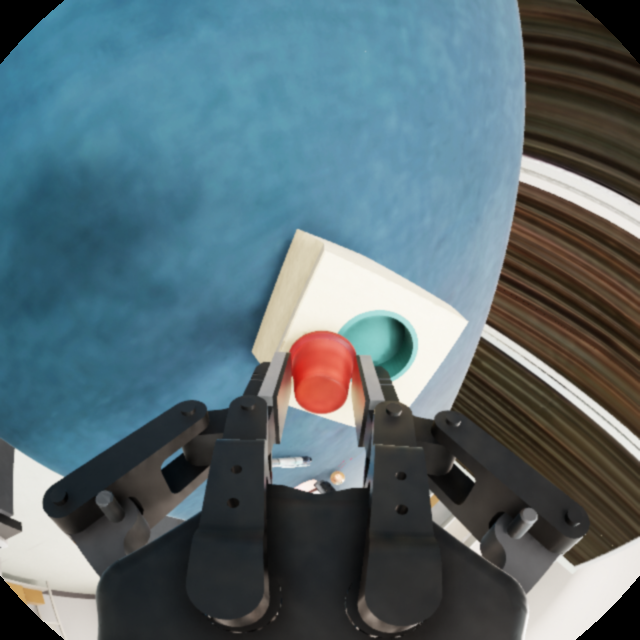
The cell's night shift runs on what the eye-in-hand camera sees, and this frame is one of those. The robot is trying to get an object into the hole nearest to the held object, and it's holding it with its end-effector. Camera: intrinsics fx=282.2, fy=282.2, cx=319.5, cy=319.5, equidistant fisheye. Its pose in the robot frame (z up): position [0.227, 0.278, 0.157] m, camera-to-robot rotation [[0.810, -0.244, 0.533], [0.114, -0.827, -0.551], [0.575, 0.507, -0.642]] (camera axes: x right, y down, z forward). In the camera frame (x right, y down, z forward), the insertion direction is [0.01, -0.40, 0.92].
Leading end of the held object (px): (322, 361)
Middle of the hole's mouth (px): (376, 351)
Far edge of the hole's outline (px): (379, 381)
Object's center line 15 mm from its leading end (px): (321, 380)
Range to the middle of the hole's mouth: 13.8 cm
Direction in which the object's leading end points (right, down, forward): [0.03, -0.42, 0.91]
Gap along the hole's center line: 1.8 mm
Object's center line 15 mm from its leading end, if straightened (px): (322, 379)
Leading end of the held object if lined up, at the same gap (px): (376, 353)
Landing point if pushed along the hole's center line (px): (322, 359)
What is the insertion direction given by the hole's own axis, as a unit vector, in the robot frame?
[0.59, -0.17, -0.79]
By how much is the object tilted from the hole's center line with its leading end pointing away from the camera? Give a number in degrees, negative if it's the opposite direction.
-1
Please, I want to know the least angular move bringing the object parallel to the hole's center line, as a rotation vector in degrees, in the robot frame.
[-1, 1, -1]
